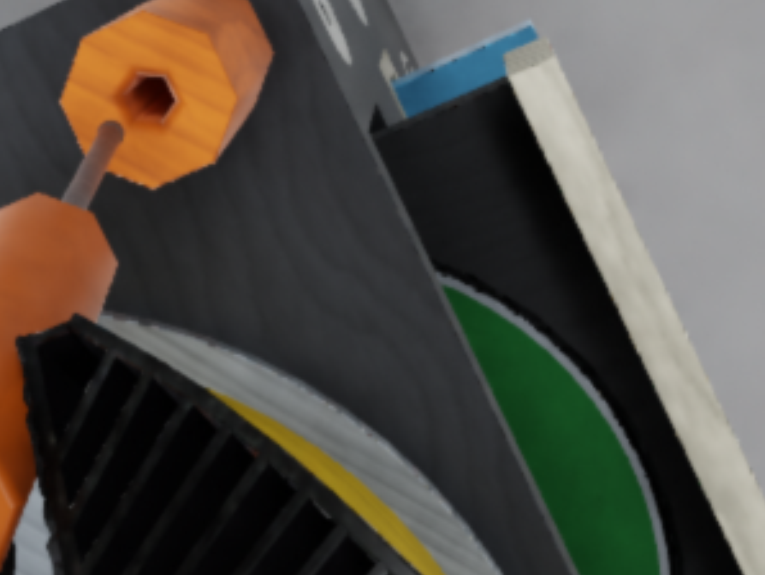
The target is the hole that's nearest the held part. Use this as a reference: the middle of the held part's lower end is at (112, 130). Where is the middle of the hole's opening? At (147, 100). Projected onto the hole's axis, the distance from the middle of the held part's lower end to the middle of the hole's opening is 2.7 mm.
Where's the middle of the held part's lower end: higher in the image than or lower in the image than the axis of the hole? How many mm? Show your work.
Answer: Leading end at (112, 130), hole at (147, 100)
Gap along the axis ≈ 2.7 mm
Pushed straight in, it lands at (116, 126)
Its miss has a component of 27.4 px down in the image
Scale that way ≈ 7.5 px/mm
Offset = 27.4 / 7.5 = 3.7 mm
=> 3.7 mm lower
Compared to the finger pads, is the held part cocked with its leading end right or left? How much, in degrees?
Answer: 0°
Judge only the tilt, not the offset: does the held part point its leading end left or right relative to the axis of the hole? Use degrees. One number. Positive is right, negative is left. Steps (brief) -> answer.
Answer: Leading end at (112, 130)
50 mm back along its center line: (42, 267)
If it were straight, that would be at (11, 220)
The difference has a component of 29.4 px right
At about 9.68 px/mm, that's 29.4 / 9.68 = 3.0 mm
Its back end leans asin(3.0 / 50) = 3° that way, so its leading end points left
=> -3
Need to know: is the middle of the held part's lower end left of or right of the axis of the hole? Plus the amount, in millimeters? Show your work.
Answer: Leading end at (112, 130), hole at (147, 100)
Gap along the axis ≈ 2.7 mm
Pushed straight in, it lands at (116, 126)
Its miss has a component of 30.4 px left
Scale that way ≈ 7.48 px/mm
Offset = 30.4 / 7.48 = 4.1 mm
=> 4.1 mm left
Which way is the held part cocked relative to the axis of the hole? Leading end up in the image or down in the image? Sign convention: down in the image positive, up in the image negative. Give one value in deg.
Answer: -6
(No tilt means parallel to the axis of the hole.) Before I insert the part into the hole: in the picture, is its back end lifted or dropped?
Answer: Dropped
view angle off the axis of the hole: 14°
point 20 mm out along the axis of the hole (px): (116, 127)
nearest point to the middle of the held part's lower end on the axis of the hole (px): (143, 103)
